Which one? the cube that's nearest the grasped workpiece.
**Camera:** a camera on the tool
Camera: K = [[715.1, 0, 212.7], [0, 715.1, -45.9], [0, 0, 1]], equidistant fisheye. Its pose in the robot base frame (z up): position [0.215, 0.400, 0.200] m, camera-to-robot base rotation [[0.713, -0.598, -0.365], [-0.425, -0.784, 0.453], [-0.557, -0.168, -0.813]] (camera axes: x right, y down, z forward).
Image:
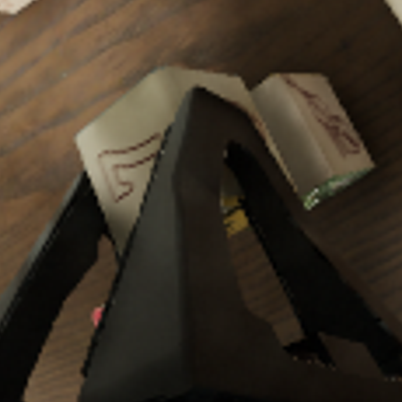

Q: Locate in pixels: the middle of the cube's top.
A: (257, 154)
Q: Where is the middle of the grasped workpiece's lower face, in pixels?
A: (225, 165)
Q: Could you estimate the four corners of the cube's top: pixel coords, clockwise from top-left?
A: (190, 130), (273, 72), (331, 180), (241, 233)
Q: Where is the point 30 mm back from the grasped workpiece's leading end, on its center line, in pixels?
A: (137, 166)
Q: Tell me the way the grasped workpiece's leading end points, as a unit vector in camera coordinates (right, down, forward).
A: [0.60, 0.22, 0.77]
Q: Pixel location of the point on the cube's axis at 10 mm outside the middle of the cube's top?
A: (235, 157)
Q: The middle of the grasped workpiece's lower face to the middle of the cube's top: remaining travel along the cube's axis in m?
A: 0.0116 m
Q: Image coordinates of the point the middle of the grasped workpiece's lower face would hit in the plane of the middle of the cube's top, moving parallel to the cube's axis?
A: (251, 161)
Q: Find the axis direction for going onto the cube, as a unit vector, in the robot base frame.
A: [0.00, 0.00, -1.00]
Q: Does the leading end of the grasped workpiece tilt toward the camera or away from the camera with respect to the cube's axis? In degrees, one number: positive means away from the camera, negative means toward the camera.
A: -2.6
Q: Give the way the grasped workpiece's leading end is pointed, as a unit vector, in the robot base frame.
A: [0.02, -0.08, -1.00]
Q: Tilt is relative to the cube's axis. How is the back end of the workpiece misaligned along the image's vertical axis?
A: Tilted up
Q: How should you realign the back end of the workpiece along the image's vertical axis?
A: Tilt it down
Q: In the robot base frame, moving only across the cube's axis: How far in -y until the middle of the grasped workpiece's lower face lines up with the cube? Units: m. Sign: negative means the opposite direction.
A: -0.0007
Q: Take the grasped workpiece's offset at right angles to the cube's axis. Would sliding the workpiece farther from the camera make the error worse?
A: Yes
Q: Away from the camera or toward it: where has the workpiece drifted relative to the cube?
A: Away from it
